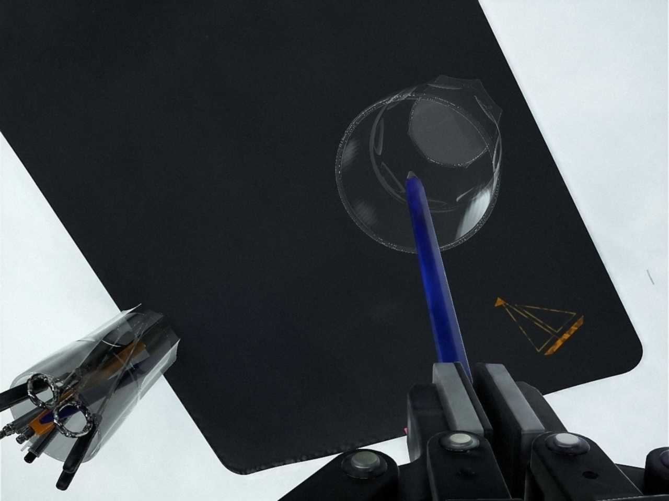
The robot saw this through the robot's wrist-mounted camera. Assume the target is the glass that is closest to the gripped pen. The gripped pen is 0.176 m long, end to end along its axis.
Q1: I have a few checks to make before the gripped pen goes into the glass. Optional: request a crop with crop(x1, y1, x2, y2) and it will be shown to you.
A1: crop(280, 60, 610, 390)
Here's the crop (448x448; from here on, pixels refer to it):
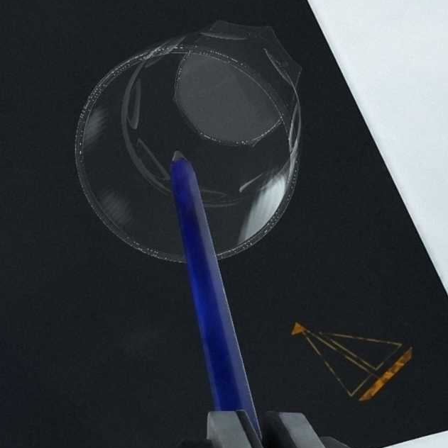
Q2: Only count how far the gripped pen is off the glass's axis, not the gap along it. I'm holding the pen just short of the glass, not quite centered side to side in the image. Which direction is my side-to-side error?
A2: Leftward.
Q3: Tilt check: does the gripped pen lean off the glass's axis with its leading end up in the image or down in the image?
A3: up
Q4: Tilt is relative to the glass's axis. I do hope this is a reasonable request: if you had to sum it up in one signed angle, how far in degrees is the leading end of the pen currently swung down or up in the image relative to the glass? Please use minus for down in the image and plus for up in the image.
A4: +6°
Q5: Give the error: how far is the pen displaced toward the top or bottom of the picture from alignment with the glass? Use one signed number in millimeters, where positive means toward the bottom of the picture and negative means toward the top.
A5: -4.9 mm
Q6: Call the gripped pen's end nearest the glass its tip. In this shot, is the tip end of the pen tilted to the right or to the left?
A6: It's tilted to the left.
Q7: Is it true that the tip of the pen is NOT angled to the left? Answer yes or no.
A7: no
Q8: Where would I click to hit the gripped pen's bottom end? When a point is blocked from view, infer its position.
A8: [176, 149]
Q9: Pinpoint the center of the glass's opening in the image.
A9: [182, 159]
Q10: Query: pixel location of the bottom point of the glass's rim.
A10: [177, 257]
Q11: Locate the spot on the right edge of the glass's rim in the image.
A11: [290, 170]
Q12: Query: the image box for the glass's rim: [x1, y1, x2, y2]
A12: [80, 53, 290, 257]
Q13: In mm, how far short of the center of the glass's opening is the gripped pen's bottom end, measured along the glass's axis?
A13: 4.2 mm
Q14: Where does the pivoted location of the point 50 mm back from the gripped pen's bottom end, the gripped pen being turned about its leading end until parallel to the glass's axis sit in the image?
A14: [139, 197]
